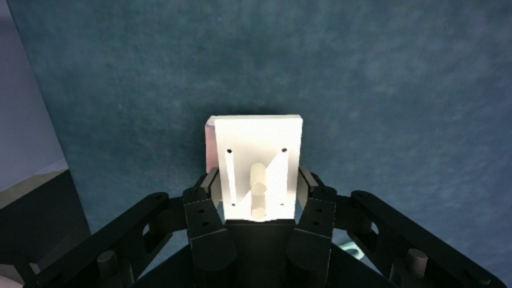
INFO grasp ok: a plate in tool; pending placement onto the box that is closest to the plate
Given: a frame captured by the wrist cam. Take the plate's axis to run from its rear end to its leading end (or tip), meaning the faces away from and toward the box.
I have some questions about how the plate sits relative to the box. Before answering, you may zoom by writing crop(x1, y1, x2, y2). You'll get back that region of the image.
crop(150, 58, 380, 288)
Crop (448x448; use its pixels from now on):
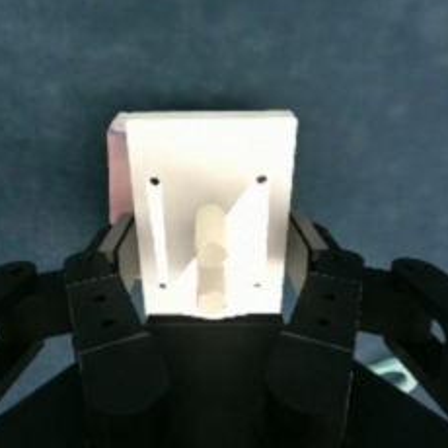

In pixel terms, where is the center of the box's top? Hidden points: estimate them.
[171, 217]

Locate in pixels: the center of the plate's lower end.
[211, 225]

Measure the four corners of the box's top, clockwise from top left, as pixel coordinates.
[106, 129], [243, 141], [223, 288], [111, 280]

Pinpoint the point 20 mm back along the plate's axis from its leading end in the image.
[212, 255]

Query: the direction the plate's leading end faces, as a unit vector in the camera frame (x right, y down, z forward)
[0.00, -0.41, 0.91]

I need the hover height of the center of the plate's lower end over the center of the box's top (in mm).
2.3

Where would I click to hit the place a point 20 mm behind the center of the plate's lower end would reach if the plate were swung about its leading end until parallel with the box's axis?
[211, 255]

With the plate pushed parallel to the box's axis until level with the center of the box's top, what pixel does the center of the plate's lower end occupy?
[211, 222]

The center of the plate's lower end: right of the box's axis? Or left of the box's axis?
right

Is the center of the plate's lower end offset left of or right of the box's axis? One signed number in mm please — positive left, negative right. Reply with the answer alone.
-17.4

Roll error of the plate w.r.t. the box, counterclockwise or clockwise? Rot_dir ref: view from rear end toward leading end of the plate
counterclockwise

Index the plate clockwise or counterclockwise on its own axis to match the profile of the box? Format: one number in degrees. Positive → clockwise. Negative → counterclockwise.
6

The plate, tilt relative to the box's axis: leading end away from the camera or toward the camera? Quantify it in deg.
1° away
